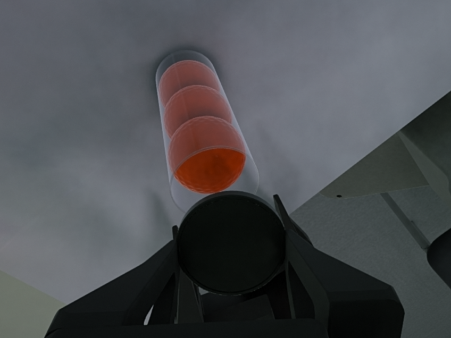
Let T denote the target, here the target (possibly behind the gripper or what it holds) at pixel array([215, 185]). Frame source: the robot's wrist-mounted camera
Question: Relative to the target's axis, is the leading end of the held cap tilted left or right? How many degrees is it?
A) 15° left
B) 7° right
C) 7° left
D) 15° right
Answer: B

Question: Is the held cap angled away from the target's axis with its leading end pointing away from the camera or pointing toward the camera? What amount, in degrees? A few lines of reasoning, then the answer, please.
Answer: If it were straight, the held cap would be seen about 46° from end-on
It's seen about 28° from end-on
Its rear end leans 46 - 28 = 18° toward the camera, so its leading end points away from the camera
Final answer: 18° away
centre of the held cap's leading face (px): (231, 241)
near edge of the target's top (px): (205, 148)
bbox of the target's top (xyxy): [169, 147, 260, 220]
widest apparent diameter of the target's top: 92 px
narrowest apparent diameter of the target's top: 71 px
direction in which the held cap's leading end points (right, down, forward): [-0.07, -0.26, 0.96]

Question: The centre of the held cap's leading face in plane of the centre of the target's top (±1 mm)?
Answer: no
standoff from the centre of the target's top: 40.3 mm
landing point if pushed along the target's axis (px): (216, 185)
